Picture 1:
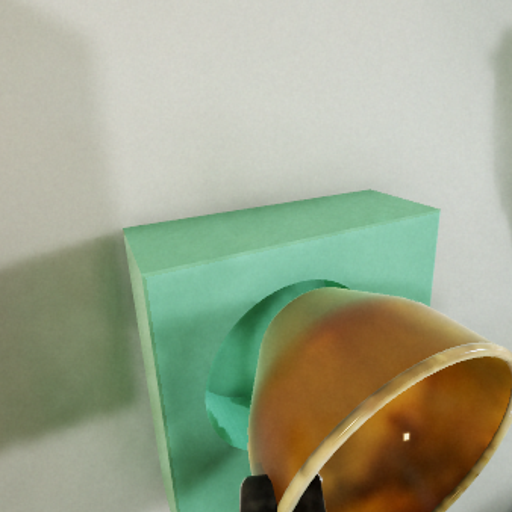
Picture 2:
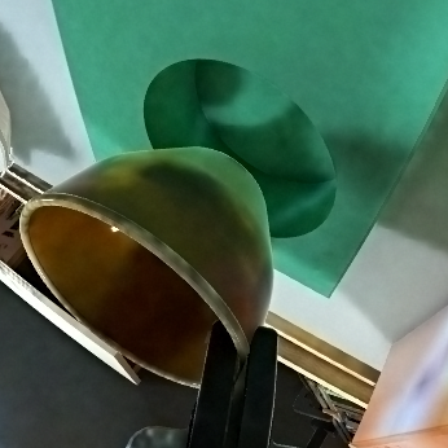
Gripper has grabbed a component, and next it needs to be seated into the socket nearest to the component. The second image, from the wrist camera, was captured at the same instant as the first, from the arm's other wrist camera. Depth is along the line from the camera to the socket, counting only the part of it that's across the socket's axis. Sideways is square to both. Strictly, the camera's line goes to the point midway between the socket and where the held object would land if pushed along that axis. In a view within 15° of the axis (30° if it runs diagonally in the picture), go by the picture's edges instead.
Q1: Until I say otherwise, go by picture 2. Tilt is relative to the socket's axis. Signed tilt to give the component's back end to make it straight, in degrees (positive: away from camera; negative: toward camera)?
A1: +9°
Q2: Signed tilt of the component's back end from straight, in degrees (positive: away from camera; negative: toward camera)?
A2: -9°
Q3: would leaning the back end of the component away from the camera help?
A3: yes
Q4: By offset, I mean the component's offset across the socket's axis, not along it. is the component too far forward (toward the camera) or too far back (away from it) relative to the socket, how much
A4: too far back, 15.3 mm
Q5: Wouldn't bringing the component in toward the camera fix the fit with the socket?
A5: Yes
